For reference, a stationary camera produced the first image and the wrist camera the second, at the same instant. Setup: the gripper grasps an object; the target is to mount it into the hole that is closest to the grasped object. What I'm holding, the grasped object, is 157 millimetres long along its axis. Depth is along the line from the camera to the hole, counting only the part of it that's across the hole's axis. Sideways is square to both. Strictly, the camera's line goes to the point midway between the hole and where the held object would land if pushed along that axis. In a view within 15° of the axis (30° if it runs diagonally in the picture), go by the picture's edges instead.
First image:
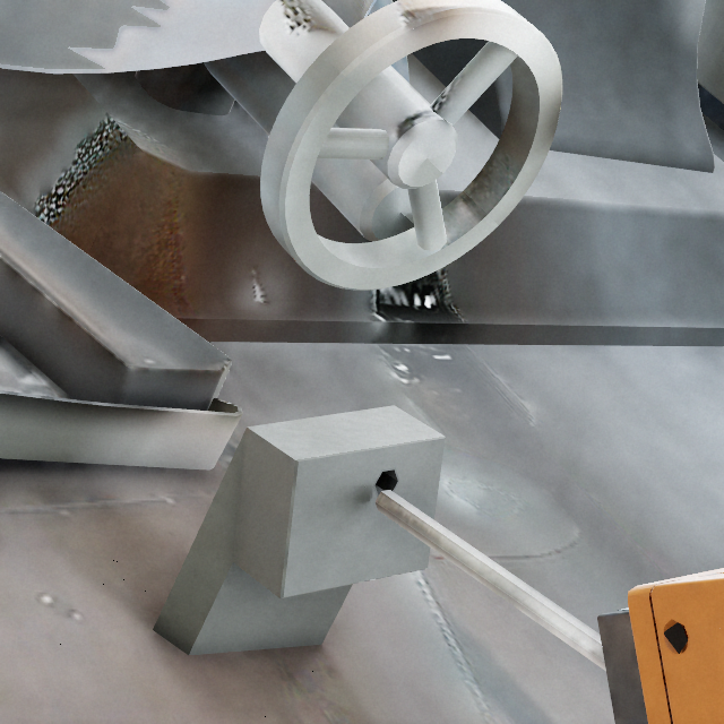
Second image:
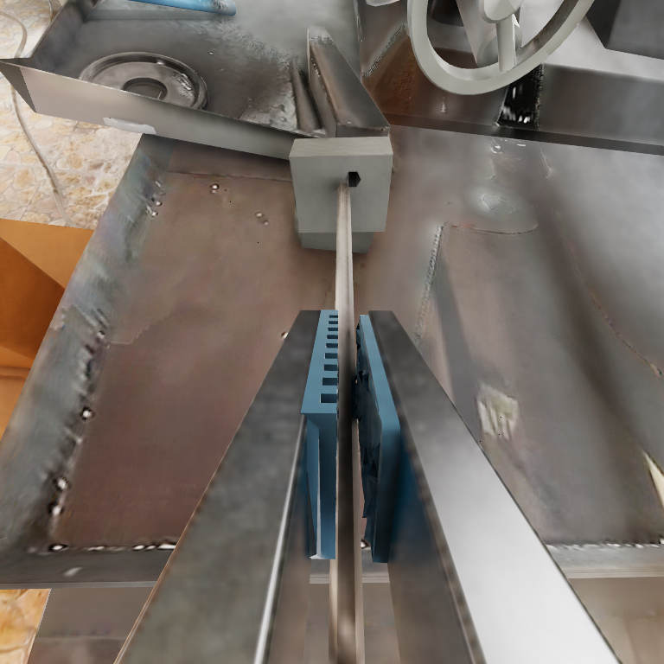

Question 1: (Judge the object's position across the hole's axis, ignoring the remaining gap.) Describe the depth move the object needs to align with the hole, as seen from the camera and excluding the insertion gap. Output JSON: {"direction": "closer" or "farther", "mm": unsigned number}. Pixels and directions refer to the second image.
{"direction": "closer", "mm": 1.9}

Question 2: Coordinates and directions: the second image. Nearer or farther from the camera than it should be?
farther

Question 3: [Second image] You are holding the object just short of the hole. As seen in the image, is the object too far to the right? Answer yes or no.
No

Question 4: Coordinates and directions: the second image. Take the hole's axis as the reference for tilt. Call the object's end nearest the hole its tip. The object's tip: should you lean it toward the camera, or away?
away

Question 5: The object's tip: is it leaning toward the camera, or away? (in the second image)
toward

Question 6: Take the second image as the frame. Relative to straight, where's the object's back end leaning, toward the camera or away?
It's leaning away from the camera.
